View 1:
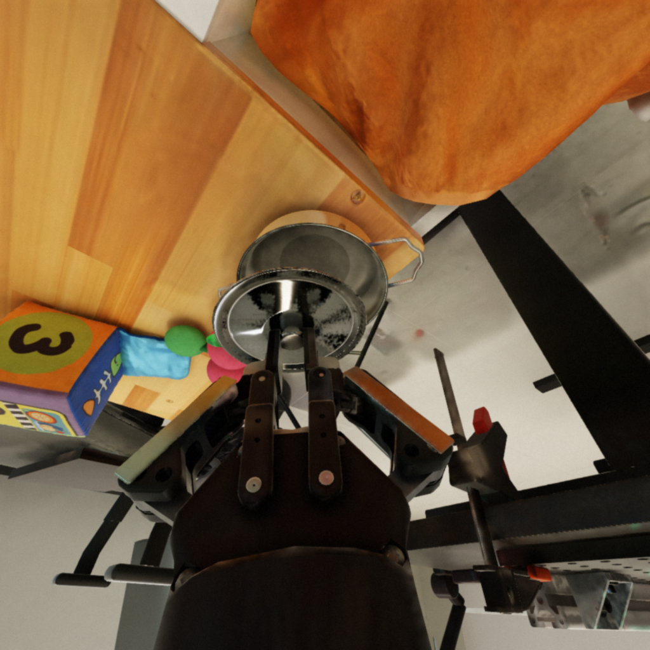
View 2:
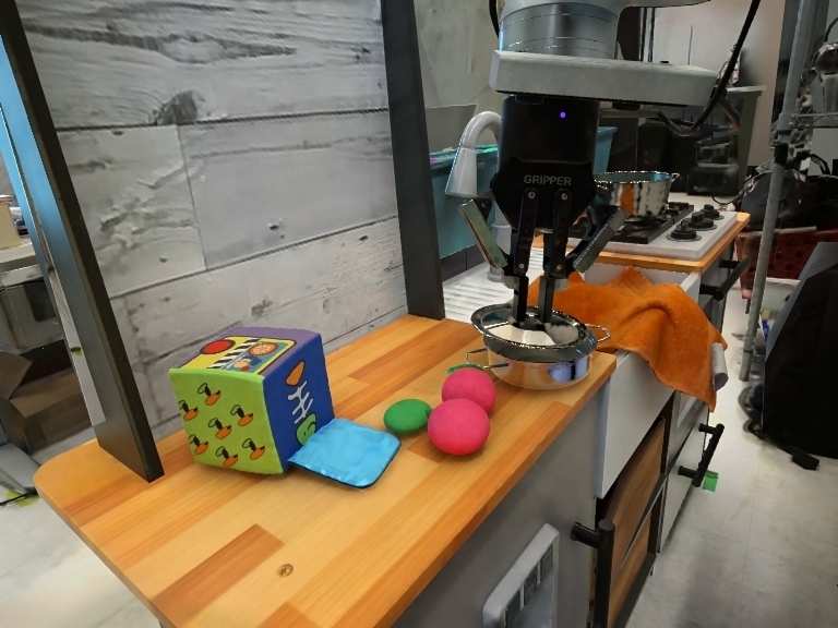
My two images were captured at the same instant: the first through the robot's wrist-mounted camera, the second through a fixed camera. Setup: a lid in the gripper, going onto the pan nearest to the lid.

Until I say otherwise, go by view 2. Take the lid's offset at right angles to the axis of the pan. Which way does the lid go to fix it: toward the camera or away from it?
Away from the camera, 17.3 mm.
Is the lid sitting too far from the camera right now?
No
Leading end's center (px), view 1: [291, 326]
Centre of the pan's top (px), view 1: [312, 292]
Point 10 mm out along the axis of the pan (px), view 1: [311, 302]
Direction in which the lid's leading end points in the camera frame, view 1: [-0.09, -0.73, 0.68]
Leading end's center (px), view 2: [528, 326]
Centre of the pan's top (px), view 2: [539, 337]
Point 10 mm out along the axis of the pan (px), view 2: [539, 327]
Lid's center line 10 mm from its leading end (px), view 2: [530, 315]
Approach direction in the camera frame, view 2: [0.07, 0.93, 0.36]
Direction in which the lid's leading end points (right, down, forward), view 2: [-0.06, 0.93, 0.36]
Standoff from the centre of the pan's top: 17.9 mm
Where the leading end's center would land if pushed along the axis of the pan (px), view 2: [528, 345]
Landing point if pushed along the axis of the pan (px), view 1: [294, 308]
